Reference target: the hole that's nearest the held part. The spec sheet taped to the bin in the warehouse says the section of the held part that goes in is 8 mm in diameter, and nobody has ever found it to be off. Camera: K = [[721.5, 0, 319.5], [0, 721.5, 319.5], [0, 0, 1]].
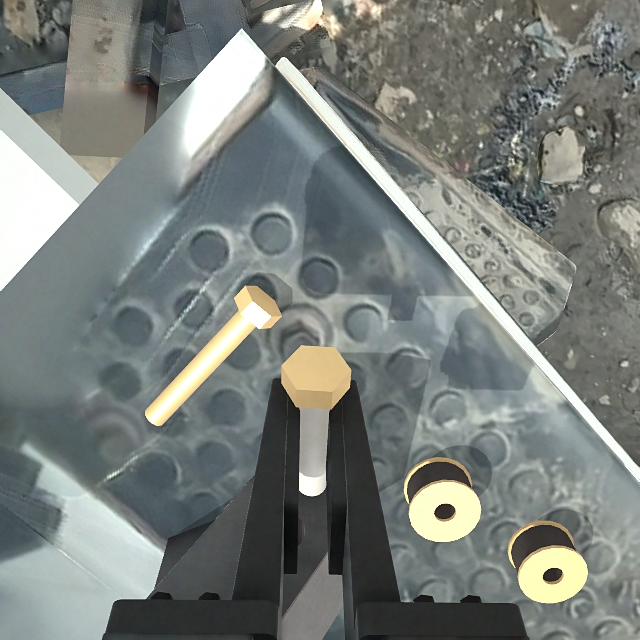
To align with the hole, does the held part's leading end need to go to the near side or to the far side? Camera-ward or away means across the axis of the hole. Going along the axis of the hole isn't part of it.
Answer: Near side

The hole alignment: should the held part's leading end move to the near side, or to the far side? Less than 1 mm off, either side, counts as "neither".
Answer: Near side

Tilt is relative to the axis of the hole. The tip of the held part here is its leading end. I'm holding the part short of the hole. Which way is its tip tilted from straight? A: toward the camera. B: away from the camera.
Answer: B
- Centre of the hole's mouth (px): (282, 531)
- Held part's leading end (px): (311, 484)
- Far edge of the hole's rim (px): (283, 512)
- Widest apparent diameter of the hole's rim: 45 px
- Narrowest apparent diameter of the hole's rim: 38 px
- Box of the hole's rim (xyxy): [259, 512, 305, 550]
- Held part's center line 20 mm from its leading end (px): (313, 438)
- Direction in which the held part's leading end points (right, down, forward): [-0.03, 0.73, 0.68]
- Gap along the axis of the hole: 14 mm
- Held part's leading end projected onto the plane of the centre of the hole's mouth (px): (310, 515)
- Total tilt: 5 deg
